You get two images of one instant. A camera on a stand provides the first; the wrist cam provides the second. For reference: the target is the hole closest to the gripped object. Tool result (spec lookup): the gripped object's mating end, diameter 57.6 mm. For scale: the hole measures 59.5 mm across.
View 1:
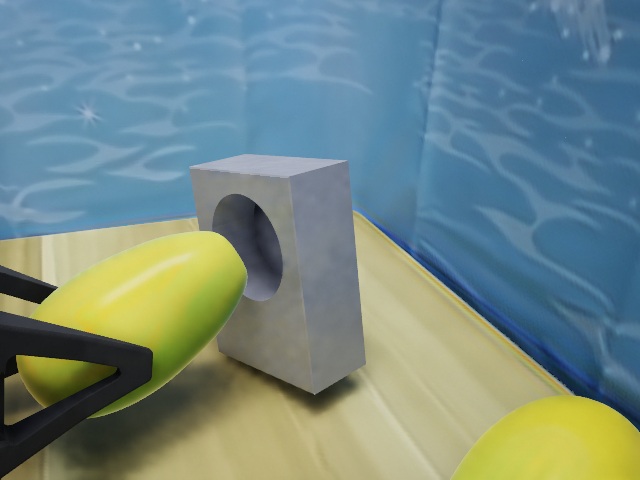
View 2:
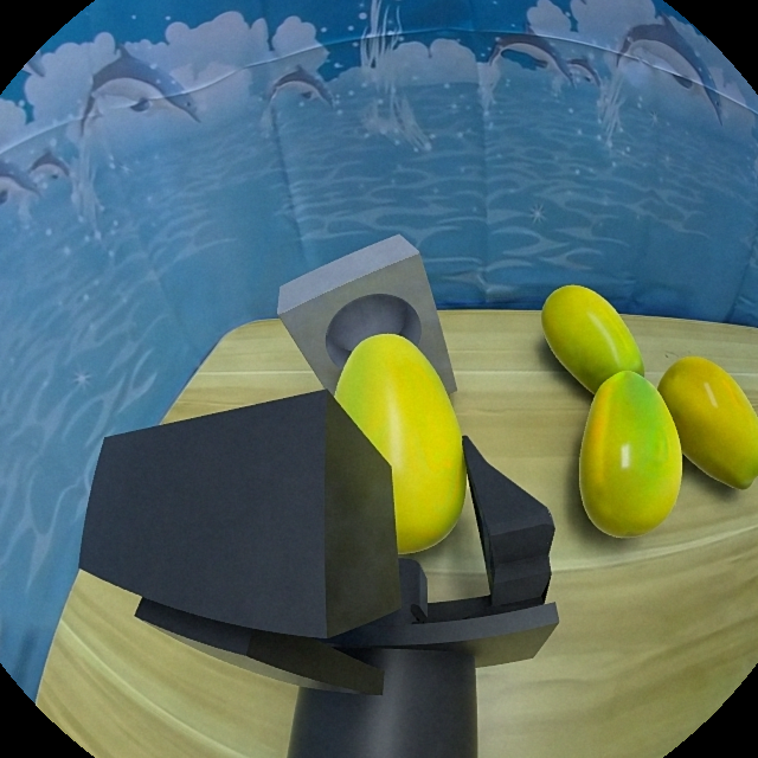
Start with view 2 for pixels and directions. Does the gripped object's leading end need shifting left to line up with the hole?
Yes
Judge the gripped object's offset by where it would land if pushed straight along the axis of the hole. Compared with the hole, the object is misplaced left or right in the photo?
Right
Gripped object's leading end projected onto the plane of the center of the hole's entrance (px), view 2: (379, 337)
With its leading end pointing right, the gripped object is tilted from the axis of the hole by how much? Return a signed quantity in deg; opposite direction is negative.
+13
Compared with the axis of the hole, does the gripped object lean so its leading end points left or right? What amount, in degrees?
Right, 13°
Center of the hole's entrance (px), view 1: (245, 248)
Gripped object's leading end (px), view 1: (233, 255)
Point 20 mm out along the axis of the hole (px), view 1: (214, 258)
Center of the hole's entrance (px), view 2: (374, 338)
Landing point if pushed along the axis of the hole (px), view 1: (248, 249)
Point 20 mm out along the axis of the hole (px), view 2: (382, 357)
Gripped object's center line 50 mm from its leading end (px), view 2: (392, 428)
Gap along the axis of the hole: 10.0 mm
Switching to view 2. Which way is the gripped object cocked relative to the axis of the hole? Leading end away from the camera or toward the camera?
Toward
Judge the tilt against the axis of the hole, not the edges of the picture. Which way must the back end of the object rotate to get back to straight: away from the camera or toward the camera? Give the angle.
Toward the camera, 20°
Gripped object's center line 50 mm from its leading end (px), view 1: (149, 310)
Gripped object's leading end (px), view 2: (382, 346)
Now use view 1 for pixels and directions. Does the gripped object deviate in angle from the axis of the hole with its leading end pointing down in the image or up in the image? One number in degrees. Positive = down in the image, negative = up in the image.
-14
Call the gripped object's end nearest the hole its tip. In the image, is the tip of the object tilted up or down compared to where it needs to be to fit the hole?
up
